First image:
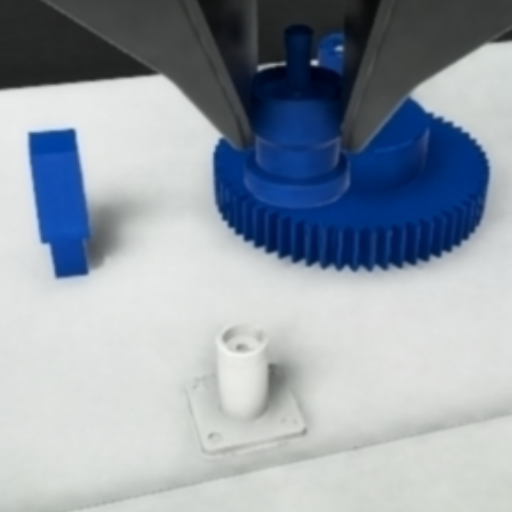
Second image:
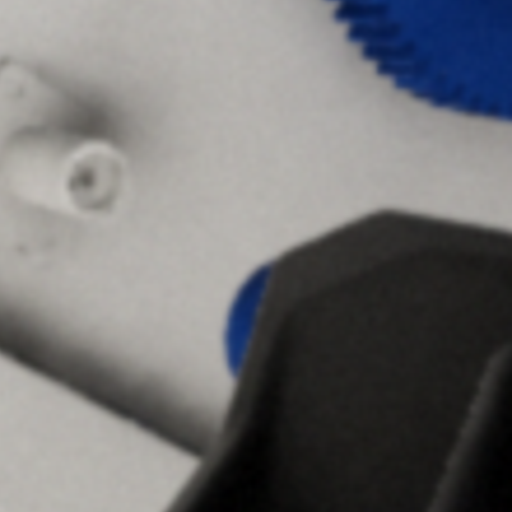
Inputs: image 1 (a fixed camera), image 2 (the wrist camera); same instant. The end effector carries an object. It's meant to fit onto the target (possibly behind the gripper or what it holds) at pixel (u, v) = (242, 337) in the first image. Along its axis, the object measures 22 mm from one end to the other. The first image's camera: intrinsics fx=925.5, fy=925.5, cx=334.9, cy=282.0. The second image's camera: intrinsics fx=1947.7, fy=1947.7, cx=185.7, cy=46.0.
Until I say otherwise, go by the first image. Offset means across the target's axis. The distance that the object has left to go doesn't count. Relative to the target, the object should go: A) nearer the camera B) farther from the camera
B

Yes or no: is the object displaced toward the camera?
Yes

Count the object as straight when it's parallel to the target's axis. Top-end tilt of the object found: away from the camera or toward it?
The top end is tilted 1.9° away from the camera.

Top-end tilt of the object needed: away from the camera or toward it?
The top end needs tilting 1.9° toward the camera.

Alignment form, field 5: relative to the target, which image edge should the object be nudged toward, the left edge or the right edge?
Left edge
